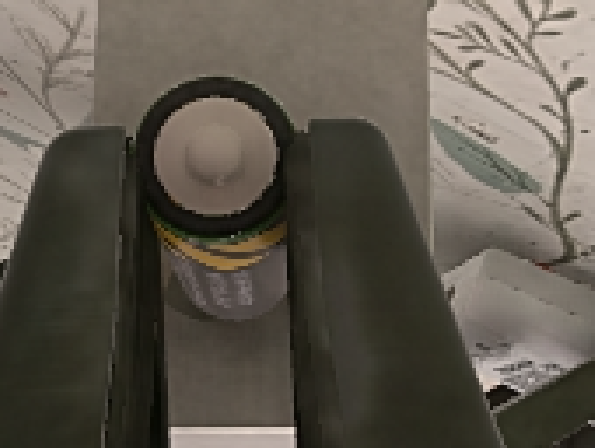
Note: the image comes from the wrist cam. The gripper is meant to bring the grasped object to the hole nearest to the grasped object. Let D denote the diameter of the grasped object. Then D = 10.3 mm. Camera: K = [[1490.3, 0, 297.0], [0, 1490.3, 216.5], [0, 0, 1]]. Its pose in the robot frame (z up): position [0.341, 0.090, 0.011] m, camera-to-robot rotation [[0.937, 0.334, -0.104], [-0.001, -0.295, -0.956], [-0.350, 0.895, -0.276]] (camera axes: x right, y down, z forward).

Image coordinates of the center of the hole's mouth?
(223, 237)
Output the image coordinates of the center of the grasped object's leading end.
(236, 263)
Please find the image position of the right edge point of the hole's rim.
(309, 224)
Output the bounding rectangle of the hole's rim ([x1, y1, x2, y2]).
[136, 155, 310, 322]
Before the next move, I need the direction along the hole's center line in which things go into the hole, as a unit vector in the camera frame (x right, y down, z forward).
[0.00, 0.29, 0.96]
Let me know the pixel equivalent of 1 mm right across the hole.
11.2
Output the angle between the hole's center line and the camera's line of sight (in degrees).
17
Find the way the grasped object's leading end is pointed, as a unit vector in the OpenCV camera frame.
[-0.01, 0.18, 0.98]
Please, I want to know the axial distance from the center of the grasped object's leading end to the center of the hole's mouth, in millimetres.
1.2
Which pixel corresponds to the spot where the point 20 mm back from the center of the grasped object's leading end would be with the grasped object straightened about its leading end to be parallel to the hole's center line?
(226, 193)
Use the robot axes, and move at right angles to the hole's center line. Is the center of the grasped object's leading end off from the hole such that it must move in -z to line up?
Yes
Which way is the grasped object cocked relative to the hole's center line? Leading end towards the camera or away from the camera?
Away
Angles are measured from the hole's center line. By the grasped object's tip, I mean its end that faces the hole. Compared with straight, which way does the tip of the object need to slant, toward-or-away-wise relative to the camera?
Toward the camera
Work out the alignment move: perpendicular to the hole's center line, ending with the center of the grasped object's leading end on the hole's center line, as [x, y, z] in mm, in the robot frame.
[-2.2, 0.0, -2.0]
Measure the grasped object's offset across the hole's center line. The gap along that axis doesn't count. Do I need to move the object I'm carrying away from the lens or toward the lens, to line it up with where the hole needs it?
I need to move it away from the lens.
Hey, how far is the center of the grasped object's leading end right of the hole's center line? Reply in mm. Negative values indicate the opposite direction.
+0.8
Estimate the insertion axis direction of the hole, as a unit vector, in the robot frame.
[0.00, -1.00, 0.00]
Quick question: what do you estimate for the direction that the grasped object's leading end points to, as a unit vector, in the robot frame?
[-0.05, -0.99, -0.11]
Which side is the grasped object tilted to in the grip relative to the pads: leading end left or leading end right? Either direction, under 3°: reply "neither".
neither
